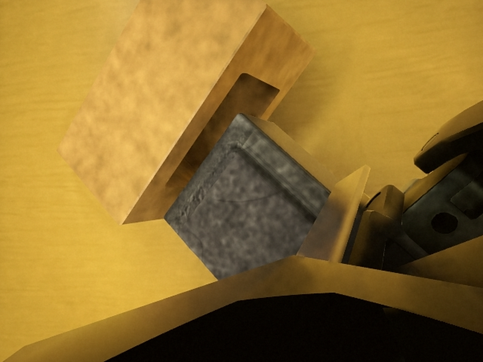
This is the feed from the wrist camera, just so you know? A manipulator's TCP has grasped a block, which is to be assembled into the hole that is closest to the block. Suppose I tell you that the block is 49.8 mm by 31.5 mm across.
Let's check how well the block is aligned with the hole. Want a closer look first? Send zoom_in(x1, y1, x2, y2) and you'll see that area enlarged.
zoom_in(80, 0, 370, 290)
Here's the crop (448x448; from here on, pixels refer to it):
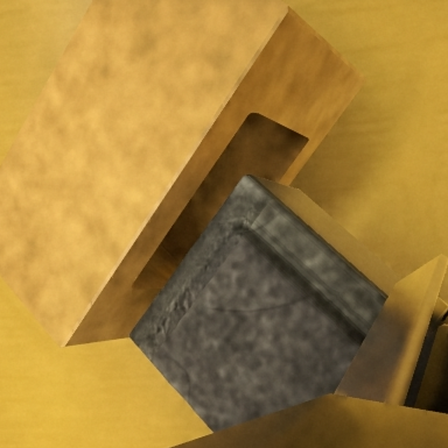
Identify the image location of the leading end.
x=214, y=259
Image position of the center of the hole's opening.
x=223, y=211
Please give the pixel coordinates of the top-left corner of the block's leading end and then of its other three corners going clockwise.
x=242, y=170, x=298, y=187, x=193, y=326, x=123, y=336
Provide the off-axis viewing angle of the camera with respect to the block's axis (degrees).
66°
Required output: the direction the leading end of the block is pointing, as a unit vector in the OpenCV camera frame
[-0.67, -0.66, 0.34]
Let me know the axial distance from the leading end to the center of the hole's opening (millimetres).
7.3 mm
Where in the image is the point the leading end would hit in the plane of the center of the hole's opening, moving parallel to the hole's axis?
x=195, y=240
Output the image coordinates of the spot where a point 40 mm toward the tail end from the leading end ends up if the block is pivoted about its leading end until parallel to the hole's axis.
x=329, y=370
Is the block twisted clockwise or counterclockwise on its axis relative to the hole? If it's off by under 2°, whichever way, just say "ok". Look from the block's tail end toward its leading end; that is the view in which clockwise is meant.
ok
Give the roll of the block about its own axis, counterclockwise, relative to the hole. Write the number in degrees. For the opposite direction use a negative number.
0
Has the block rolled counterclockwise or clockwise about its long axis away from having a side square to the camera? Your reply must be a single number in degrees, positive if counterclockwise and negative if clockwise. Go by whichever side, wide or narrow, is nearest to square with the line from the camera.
20
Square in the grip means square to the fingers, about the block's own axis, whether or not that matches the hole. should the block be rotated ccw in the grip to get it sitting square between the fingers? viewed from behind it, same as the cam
no
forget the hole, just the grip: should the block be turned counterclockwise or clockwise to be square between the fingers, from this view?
clockwise
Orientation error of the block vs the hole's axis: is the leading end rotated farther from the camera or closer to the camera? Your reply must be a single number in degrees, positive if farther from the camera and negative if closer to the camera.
0
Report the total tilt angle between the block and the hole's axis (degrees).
1°
